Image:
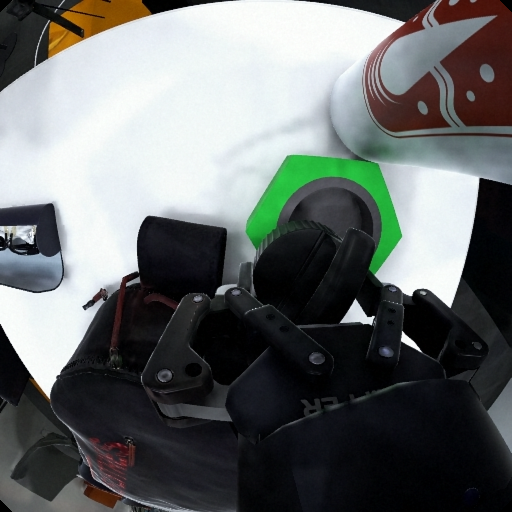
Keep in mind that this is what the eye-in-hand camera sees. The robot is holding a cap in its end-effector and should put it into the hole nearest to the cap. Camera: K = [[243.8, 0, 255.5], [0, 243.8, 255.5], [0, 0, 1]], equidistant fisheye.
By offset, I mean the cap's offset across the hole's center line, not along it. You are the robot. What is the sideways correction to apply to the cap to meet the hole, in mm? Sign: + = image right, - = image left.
+25 mm
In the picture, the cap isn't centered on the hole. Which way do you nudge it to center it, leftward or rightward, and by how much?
Rightward, 25 mm
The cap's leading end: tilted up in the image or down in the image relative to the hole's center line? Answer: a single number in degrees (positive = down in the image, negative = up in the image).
-1
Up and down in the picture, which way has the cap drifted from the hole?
Down
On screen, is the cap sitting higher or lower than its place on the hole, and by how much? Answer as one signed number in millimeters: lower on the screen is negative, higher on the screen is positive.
-21 mm
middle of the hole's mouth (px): (332, 233)
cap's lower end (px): (300, 264)
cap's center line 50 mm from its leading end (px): (315, 303)
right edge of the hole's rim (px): (372, 234)
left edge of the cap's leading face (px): (253, 265)
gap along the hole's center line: 10 mm
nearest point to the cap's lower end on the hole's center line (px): (336, 237)
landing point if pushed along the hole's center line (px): (298, 259)
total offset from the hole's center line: 32 mm
